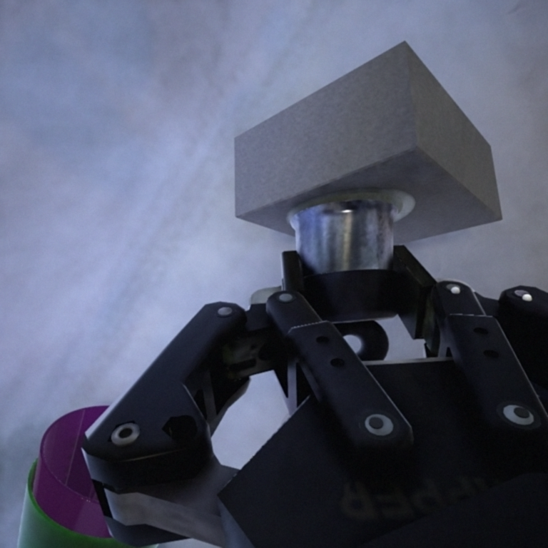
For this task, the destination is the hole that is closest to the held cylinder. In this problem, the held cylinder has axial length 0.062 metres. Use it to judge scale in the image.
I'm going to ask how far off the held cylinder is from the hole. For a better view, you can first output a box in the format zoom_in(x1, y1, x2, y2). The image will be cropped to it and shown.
zoom_in(230, 130, 480, 380)
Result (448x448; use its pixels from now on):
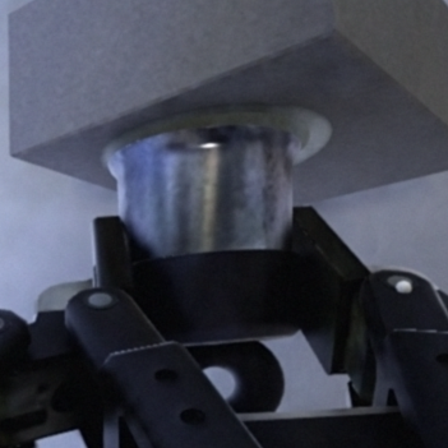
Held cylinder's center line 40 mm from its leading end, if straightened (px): (215, 334)
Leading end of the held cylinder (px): (202, 156)
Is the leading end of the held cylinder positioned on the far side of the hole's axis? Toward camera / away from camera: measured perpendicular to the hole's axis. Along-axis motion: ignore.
No
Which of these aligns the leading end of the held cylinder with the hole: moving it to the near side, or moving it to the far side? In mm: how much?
Far side, 6.3 mm
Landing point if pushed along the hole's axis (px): (201, 142)
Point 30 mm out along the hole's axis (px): (222, 277)
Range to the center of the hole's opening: 17.8 cm
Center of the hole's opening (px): (212, 150)
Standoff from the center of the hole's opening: 3.5 mm
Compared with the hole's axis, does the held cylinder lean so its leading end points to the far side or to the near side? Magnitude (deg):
Near side, 3°
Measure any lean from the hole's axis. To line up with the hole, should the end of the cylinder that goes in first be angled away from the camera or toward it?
away
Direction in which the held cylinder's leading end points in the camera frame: [-0.03, -0.98, 0.17]
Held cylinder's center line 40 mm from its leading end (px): (212, 335)
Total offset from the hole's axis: 6.7 mm
